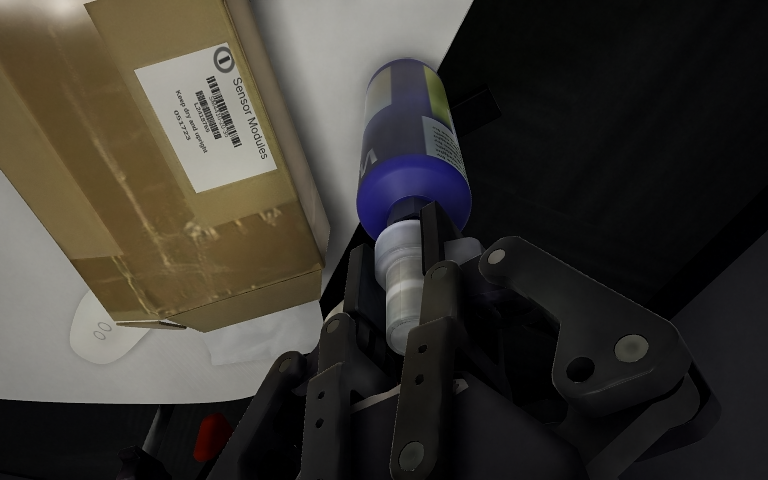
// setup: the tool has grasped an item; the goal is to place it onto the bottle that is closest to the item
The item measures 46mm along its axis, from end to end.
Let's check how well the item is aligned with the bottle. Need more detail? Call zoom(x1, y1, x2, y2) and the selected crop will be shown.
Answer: zoom(300, 180, 500, 380)
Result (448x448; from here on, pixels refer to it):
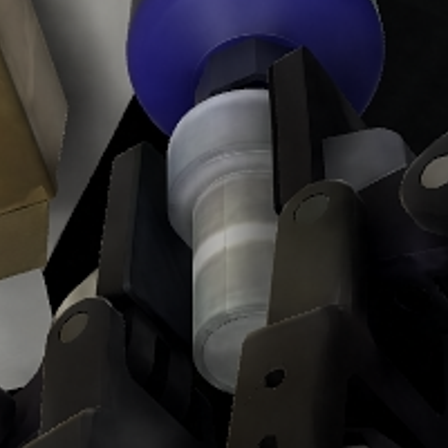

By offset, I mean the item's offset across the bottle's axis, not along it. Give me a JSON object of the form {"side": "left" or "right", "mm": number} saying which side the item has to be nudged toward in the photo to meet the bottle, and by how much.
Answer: {"side": "right", "mm": 1.6}

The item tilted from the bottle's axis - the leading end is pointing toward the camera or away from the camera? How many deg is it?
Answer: 1 degree toward

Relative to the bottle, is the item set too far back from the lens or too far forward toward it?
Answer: Too far forward toward the lens, 2.2 mm.

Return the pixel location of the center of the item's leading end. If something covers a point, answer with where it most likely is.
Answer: (251, 155)

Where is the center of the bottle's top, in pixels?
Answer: (259, 127)

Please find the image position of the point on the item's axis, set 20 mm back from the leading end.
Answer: (255, 234)

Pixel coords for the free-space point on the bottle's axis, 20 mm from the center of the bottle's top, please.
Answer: (263, 197)

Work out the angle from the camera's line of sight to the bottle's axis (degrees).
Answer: 36

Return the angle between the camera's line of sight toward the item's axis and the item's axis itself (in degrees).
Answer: 39

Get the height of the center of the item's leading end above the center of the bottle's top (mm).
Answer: 11.2

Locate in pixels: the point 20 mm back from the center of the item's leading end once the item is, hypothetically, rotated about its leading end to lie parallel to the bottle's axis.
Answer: (255, 232)

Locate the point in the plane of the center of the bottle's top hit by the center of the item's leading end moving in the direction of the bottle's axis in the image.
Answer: (249, 117)

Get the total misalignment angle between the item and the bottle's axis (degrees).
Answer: 1
